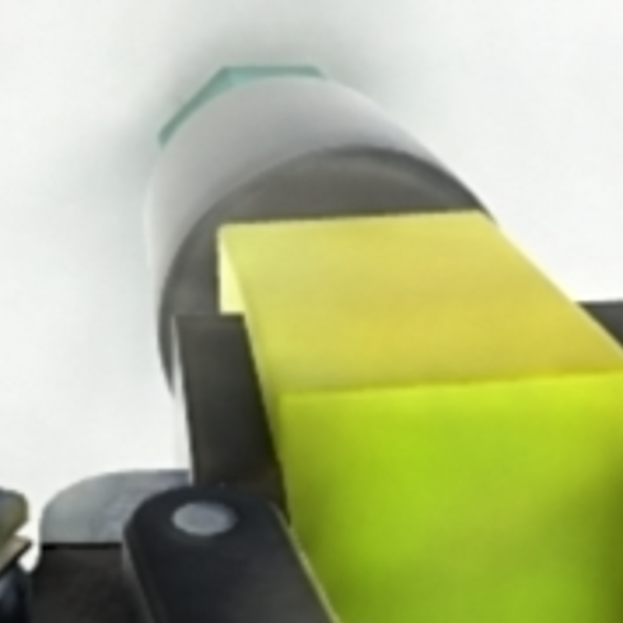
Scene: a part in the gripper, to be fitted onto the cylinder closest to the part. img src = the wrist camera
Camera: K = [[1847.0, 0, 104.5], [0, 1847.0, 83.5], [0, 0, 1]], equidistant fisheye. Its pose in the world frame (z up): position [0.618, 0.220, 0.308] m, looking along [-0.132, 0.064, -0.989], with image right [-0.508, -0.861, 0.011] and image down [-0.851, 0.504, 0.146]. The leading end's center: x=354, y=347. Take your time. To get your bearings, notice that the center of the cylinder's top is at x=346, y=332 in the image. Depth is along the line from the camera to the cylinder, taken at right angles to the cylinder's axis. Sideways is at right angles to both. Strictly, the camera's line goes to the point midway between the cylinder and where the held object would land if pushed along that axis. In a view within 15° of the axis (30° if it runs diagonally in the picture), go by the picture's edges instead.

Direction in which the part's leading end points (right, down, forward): [-0.02, -0.14, 0.99]
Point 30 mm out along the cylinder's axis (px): x=386, y=414
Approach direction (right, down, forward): [-0.01, -0.15, 0.99]
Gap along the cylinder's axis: 12.3 mm
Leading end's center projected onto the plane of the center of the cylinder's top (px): x=339, y=317
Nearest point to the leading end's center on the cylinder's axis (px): x=361, y=363
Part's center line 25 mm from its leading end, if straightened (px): x=390, y=420
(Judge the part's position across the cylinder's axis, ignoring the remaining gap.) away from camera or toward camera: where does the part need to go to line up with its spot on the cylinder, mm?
away from camera, 2.0 mm
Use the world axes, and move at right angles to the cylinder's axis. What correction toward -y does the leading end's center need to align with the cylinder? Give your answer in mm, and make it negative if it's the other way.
-0.2
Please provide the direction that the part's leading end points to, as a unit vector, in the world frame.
[0.00, 0.01, -1.00]
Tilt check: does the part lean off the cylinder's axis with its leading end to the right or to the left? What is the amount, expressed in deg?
0°
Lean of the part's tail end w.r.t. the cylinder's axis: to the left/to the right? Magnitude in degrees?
0°
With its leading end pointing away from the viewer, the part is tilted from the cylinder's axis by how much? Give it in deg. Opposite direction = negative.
0
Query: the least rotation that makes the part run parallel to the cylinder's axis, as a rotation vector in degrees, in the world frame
[0, 0, 0]
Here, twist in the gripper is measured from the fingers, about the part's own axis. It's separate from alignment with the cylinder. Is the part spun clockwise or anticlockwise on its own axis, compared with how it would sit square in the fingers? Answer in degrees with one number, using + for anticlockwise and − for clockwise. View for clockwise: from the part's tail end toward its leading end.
1
